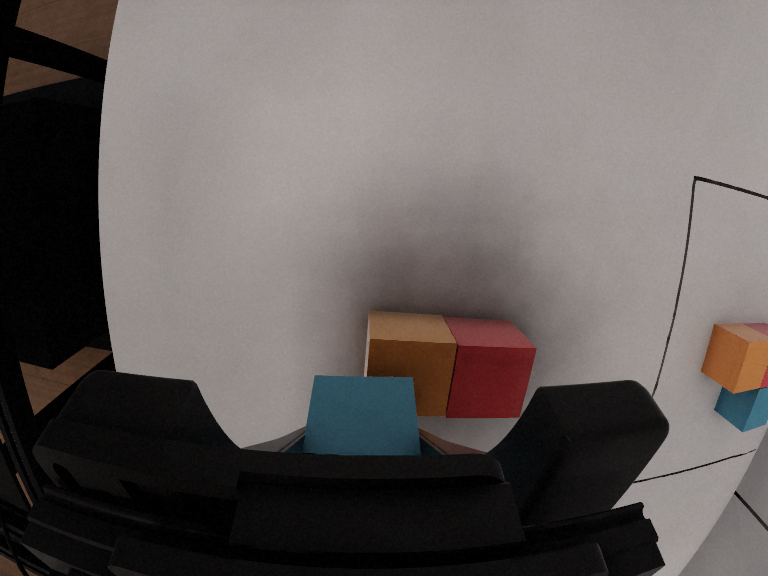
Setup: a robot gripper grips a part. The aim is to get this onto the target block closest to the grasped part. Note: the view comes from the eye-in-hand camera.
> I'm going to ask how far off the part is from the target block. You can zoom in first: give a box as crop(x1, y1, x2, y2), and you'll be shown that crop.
crop(170, 220, 510, 560)
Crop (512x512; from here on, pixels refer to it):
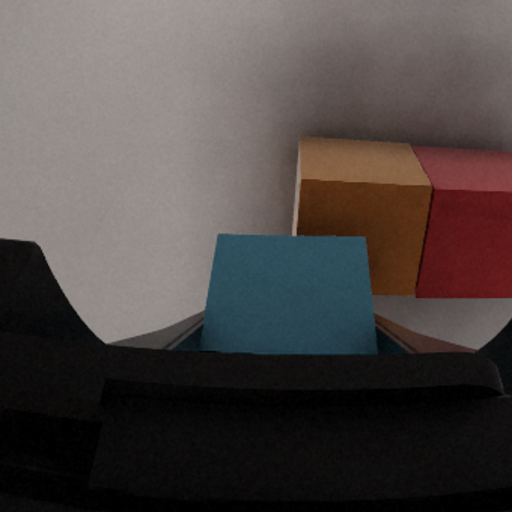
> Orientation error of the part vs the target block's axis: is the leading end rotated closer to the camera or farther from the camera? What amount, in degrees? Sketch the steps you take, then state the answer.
Leading end at [291, 285]
20 mm back along its center line: [289, 339]
If it were straight, that would be at [291, 326]
The difference has a component of 14.6 px farther from the camera
At about 2.99 px/mm, that's 14.6 / 2.99 = 4.9 mm
Its back end leans asin(4.9 / 20) = 14° that way, so its leading end points closer to the camera
Answer: Closer, 14°
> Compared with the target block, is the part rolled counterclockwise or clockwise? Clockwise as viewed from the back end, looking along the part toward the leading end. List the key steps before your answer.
Across its leading end, its midline runs from [222, 283] to [360, 286]
Matched to the target block, that would run from [222, 280] to [359, 288]
So it's rolled about 4° counterclockwise
Answer: Counterclockwise
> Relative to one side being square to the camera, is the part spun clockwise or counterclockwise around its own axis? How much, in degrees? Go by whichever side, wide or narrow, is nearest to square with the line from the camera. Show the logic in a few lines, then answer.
Across its leading end, its midline runs from [222, 283] to [360, 286]
Square to the camera, that would run from [222, 282] to [359, 286]
So it's rolled about 1° counterclockwise
Answer: Counterclockwise, 1°
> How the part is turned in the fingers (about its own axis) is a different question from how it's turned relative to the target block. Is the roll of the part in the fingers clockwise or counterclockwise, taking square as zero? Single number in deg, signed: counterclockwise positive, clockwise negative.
1
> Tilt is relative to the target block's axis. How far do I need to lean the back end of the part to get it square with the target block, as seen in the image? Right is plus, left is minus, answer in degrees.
2°
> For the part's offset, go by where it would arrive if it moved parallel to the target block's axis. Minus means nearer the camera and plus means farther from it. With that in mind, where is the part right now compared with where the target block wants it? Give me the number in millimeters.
+3.9 mm
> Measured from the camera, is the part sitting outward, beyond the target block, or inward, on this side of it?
Outward
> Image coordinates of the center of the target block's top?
[360, 241]
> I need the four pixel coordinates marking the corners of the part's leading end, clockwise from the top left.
[217, 232], [365, 235], [355, 328], [227, 326]
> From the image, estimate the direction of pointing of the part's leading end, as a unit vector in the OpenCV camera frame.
[-0.02, -0.49, 0.87]
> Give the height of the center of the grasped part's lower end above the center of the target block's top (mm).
15.3 mm
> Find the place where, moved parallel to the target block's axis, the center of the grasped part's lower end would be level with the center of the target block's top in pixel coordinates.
[291, 259]
